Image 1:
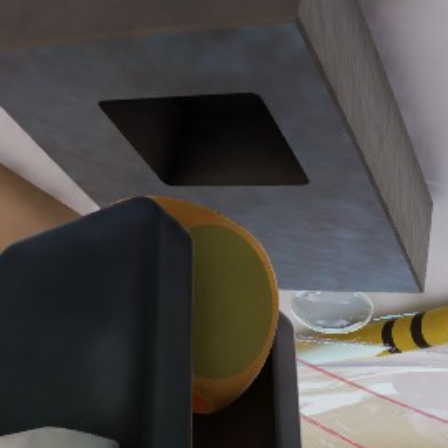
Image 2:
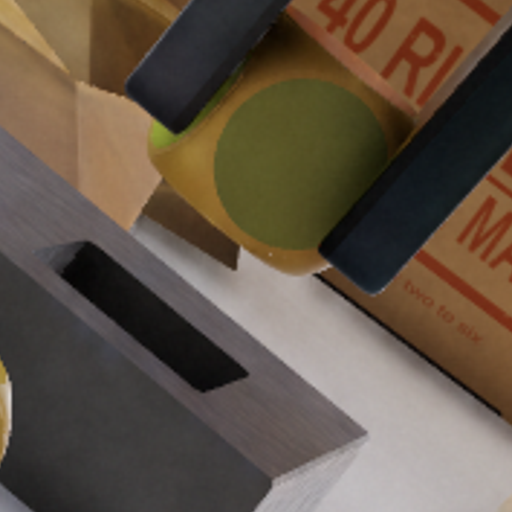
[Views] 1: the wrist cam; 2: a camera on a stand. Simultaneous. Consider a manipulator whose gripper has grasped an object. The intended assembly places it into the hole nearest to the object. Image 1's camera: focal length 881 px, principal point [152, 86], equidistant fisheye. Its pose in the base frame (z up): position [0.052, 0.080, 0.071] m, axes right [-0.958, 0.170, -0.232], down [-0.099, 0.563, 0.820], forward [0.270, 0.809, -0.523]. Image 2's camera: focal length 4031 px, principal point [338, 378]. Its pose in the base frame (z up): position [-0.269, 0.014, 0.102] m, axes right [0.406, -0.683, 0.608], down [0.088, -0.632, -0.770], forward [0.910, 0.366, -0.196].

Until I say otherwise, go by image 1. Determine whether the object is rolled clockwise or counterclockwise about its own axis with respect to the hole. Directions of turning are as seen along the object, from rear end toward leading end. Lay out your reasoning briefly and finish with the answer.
Across its leading end, its midline runs from [122, 195] to [242, 268]
Matched to the hole, that would run from [150, 192] to [214, 269]
So it's rolled about 26° counterclockwise
Answer: Counterclockwise
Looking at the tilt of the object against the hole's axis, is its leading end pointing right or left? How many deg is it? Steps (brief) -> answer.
Leading end at [184, 233]
10 mm back along its center line: [160, 311]
If it were straight, that would be at [165, 312]
The difference has a component of 5.5 px left
At about 8.89 px/mm, that's 5.5 / 8.89 = 0.6 mm
Its rear end leans asin(0.6 / 10) = 3° that way, so its leading end points right
Answer: 3 deg right
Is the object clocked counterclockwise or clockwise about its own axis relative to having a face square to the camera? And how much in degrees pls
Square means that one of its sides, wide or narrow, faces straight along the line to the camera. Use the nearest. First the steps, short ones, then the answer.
Across its leading end, its midline runs from [122, 195] to [242, 268]
Square to the camera, that would run from [106, 209] to [263, 257]
So it's rolled about 33° clockwise
Answer: 33 deg clockwise
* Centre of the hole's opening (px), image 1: [206, 144]
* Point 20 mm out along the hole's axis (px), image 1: [170, 294]
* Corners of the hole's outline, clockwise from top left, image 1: [94, 101], [257, 91], [312, 185], [166, 186]
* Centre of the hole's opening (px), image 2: [143, 314]
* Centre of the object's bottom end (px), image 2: [220, 214]
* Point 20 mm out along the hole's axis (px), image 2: [269, 150]
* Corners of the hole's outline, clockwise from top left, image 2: [28, 250], [89, 239], [252, 375], [200, 394]
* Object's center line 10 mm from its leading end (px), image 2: [287, 133]
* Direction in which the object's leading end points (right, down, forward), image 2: [-0.64, 0.75, 0.15]
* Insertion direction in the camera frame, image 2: [-0.61, 0.77, 0.20]
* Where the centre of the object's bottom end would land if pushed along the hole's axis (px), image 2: [143, 314]
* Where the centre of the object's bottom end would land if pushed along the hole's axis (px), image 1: [206, 144]
